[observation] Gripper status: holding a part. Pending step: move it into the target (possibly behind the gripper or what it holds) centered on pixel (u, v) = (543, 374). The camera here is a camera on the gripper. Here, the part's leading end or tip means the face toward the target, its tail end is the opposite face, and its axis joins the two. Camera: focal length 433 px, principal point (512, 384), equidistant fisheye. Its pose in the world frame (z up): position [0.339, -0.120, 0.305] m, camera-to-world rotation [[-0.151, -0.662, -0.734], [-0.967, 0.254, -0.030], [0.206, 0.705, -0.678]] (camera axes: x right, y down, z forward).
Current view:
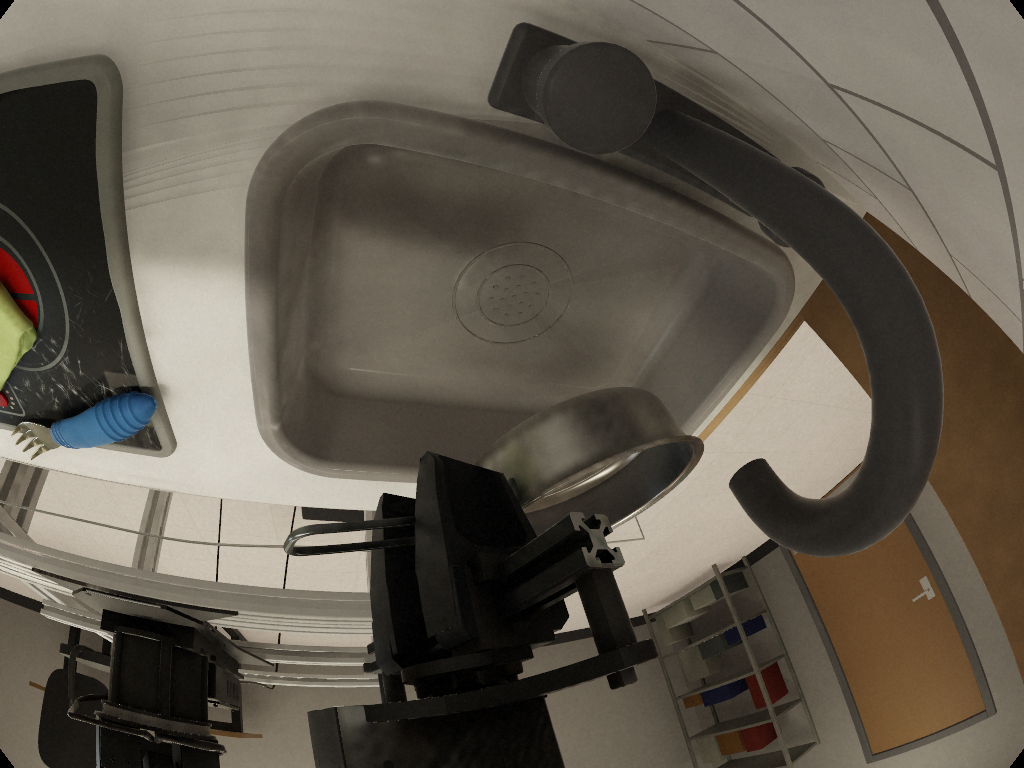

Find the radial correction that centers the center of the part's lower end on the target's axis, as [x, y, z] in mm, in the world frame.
[14.5, -0.9, 0.0]
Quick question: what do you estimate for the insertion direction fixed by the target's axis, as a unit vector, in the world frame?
[0.00, 0.00, -1.00]
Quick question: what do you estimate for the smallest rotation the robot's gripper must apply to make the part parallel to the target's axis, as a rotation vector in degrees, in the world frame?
[-8, 8, 0]
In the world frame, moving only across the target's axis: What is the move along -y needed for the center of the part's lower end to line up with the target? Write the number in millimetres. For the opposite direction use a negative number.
1
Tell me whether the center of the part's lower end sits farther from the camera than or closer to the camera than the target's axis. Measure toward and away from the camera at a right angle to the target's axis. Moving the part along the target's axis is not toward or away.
farther
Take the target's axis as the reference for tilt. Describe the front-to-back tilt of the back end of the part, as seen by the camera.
Leaning away from the camera
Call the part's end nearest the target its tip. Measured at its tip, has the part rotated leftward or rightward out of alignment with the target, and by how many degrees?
Leftward, 7.1°
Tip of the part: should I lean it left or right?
Right.
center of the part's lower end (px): (564, 453)
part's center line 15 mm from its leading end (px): (579, 483)
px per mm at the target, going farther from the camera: 1.6
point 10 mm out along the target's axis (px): (549, 391)
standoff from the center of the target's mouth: 32 mm
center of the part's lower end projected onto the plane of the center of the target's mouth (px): (544, 396)
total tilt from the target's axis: 11.6°
